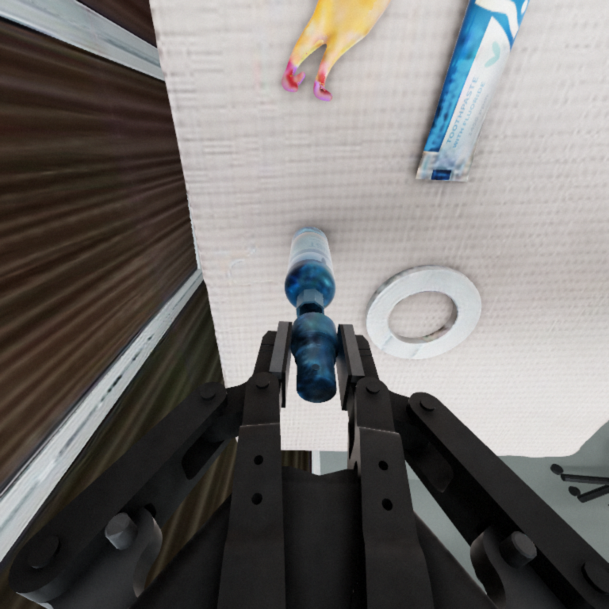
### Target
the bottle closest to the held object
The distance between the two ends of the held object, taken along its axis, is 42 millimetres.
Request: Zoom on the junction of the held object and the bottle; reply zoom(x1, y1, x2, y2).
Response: zoom(240, 240, 420, 420)
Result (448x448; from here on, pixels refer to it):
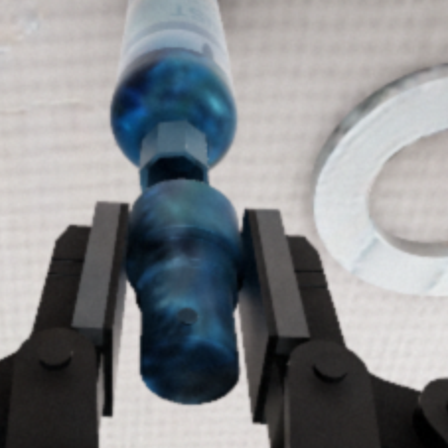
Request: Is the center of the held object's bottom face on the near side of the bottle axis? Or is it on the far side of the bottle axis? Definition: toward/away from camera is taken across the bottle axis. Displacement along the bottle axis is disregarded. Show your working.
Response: Leading end at (183, 221), bottle at (174, 182)
Gap along the axis ≈ 23.9 mm
Pushed straight on, it lands at (182, 165)
Its miss has a component of 17.0 px to the near side
Scale that way ≈ 3.3 px/mm
Offset = 17.0 / 3.3 = 5.2 mm
=> Near side
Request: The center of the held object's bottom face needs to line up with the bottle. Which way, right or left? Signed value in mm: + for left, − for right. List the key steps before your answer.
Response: Leading end at (183, 221), bottle at (174, 182)
Gap along the axis ≈ 23.9 mm
Pushed straight on, it lands at (182, 165)
Its miss has a component of 8.6 px right
Scale that way ≈ 3.92 px/mm
Offset = 8.6 / 3.92 = 2.2 mm
=> 2.2
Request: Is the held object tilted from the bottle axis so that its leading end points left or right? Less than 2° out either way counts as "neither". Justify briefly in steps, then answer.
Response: Leading end at (183, 221)
30 mm back along its center line: (183, 322)
If it were straight, that would be at (185, 319)
The difference has a component of 1.9 px left
At about 5.42 px/mm, that's 1.9 / 5.42 = 0.4 mm
Its rear end leans asin(0.4 / 30) = 1° that way, so its leading end points right
=> neither
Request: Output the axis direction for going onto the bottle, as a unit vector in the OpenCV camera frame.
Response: [0.02, -0.52, 0.85]
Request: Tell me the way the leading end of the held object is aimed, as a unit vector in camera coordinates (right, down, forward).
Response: [0.03, -0.54, 0.84]
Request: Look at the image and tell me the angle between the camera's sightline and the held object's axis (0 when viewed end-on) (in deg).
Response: 38°
